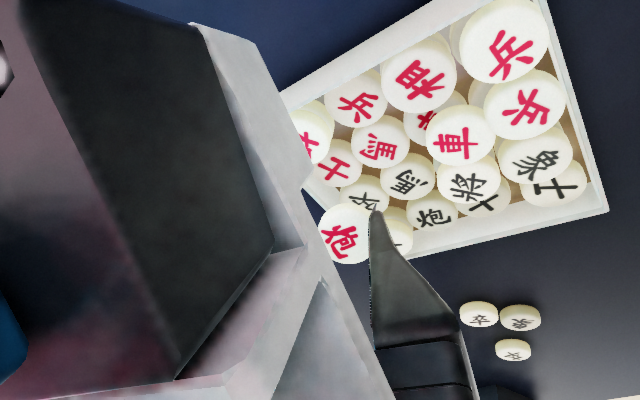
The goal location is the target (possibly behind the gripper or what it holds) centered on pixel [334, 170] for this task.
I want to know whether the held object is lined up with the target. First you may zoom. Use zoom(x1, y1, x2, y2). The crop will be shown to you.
zoom(250, 130, 420, 300)
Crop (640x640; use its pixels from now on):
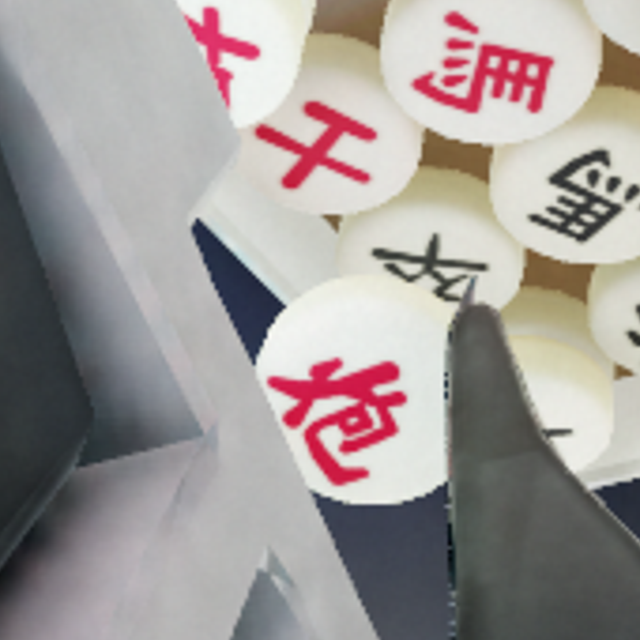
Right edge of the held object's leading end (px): (482, 395)
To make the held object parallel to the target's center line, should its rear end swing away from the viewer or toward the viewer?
Away
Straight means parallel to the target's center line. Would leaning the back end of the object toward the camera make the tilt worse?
Yes
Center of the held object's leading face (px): (372, 374)
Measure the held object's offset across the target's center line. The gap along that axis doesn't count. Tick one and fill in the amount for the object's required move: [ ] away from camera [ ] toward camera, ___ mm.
Toward camera, 4.5 mm
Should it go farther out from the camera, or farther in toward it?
Farther in toward the camera, 4.5 mm.
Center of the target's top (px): (318, 150)
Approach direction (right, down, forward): [0.16, -0.74, 0.65]
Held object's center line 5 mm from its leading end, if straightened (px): (367, 408)
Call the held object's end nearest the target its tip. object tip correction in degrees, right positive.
-3
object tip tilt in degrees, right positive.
3
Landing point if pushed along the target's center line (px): (398, 188)
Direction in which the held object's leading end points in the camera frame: [0.17, -0.35, 0.92]
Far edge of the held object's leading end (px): (351, 469)
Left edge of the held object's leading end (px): (263, 353)
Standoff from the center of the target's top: 31.3 mm
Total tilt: 27°
